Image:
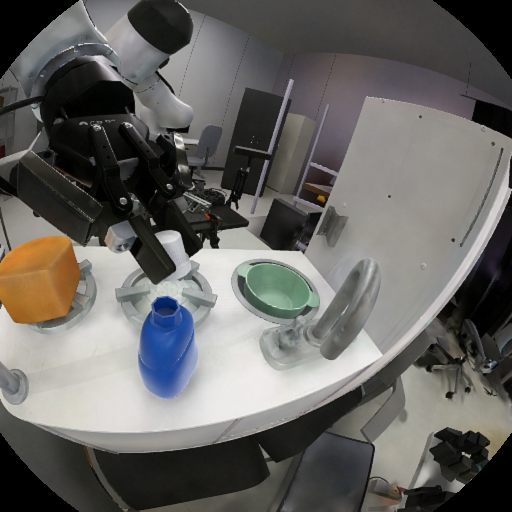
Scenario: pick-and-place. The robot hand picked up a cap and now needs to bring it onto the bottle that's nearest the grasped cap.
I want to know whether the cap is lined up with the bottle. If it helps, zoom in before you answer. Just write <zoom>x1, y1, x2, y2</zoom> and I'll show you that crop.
<zoom>110, 210, 250, 350</zoom>
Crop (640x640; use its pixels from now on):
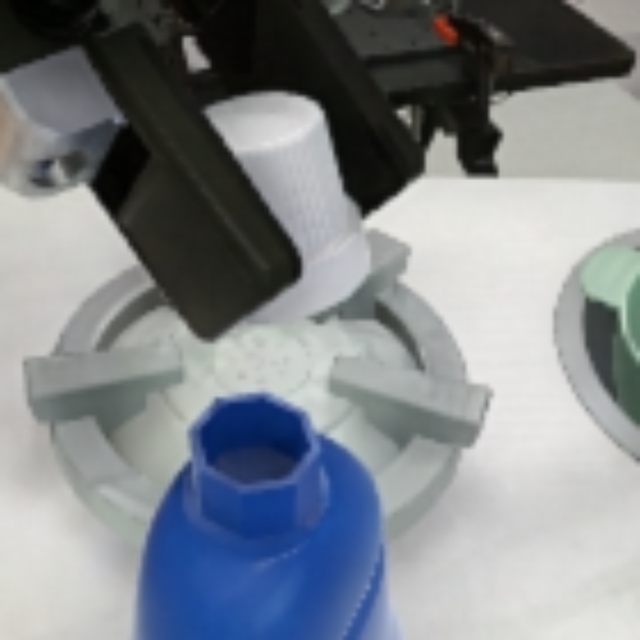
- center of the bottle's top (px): (254, 439)
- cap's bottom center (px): (283, 273)
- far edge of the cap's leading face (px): (286, 229)
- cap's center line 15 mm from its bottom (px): (263, 178)
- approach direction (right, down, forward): [-0.27, 0.81, 0.52]
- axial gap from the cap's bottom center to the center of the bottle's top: 0.022 m
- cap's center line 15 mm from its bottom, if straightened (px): (288, 184)
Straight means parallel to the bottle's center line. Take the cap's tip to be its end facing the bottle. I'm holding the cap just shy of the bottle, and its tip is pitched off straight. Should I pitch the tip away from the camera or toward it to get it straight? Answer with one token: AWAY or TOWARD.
AWAY
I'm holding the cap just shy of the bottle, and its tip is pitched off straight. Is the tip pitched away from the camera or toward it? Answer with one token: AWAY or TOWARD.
TOWARD
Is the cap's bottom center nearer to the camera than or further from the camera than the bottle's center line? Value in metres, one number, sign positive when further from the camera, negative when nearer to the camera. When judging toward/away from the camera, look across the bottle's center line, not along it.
0.011
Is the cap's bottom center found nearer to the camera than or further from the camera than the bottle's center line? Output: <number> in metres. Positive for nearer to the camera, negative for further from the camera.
-0.011
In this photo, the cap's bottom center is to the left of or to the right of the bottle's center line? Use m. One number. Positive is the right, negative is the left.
0.004
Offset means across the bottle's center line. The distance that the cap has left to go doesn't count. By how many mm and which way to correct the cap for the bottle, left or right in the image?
4 mm left
